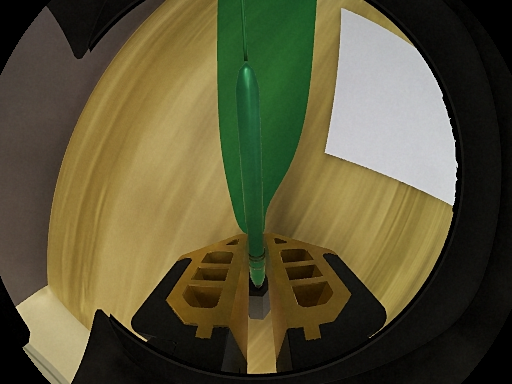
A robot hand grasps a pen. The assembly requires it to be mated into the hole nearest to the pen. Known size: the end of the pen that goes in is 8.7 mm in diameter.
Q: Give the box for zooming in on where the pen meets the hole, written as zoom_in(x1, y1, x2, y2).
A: zoom_in(210, 240, 310, 340)
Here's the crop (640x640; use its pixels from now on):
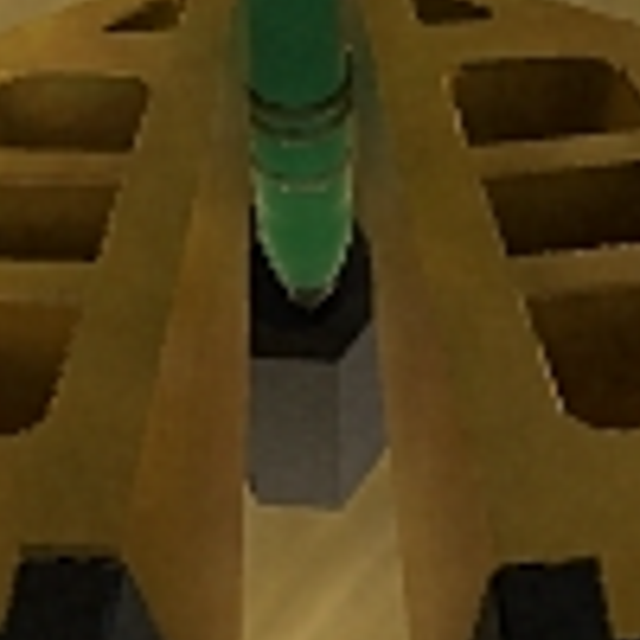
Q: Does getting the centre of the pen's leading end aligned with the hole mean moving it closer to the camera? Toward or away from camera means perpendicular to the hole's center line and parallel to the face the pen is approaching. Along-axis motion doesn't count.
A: No
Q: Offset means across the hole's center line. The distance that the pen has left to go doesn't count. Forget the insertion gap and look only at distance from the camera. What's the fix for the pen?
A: Move it away from the camera.
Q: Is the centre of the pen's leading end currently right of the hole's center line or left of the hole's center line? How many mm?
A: Right, 1.8 mm
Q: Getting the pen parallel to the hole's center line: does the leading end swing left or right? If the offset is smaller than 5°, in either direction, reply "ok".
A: ok
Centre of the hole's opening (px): (292, 281)
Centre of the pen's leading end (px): (310, 301)
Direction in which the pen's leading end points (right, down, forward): [0.04, 0.83, 0.56]
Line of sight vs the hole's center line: 29°
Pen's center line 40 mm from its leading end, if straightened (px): (297, 71)
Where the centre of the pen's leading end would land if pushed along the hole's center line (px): (310, 307)
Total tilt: 1°
